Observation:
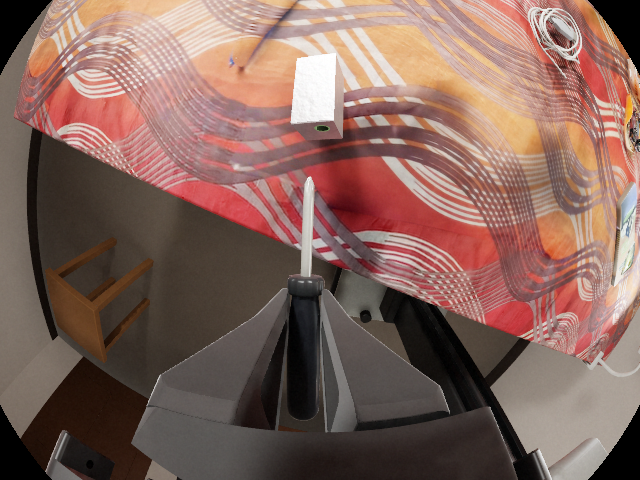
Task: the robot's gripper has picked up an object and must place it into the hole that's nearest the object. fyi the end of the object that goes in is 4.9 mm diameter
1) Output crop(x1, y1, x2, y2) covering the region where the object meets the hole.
crop(260, 120, 400, 260)
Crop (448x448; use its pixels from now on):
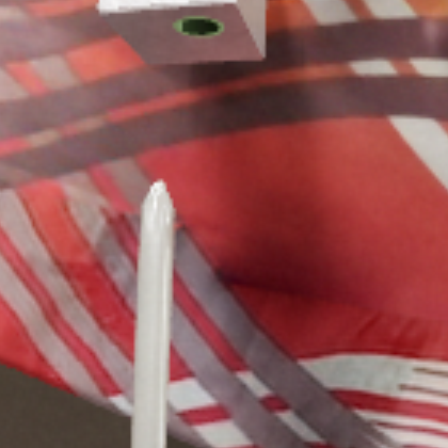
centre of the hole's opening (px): (198, 27)
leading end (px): (159, 182)
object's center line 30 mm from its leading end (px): (150, 394)
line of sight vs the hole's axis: 66°
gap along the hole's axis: 23 mm
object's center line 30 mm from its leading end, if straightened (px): (149, 394)

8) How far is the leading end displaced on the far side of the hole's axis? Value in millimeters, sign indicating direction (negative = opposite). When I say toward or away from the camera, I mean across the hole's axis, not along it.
4

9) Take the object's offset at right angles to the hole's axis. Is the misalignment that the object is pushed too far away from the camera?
Yes
